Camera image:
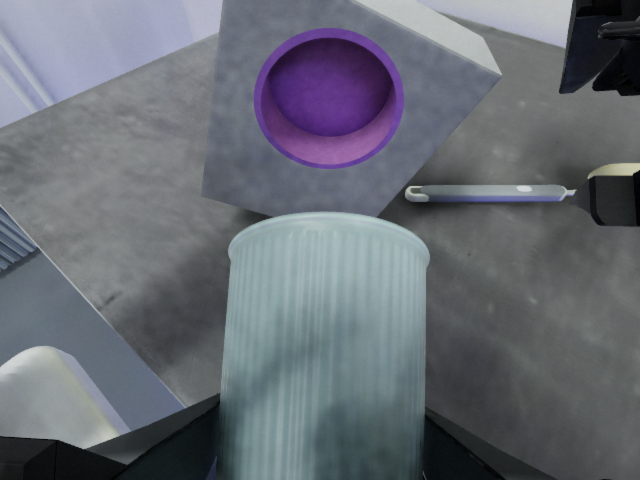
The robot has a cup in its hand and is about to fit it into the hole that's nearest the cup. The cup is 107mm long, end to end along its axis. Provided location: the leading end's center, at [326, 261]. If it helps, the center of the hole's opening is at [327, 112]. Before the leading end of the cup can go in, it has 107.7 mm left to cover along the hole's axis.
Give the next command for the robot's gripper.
Swing the cup's tail end 8 degrees toward the viewer, pivoting on its leading end. Shift the cup 4.9 mm to the left. Then push it straight in.

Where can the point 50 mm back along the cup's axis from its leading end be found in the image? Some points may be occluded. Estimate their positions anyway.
[321, 389]

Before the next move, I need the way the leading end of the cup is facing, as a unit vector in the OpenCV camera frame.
[0.05, -0.90, 0.44]

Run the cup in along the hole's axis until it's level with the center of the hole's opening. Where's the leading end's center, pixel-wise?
[335, 112]

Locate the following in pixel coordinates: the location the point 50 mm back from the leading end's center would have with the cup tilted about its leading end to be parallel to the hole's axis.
[319, 387]
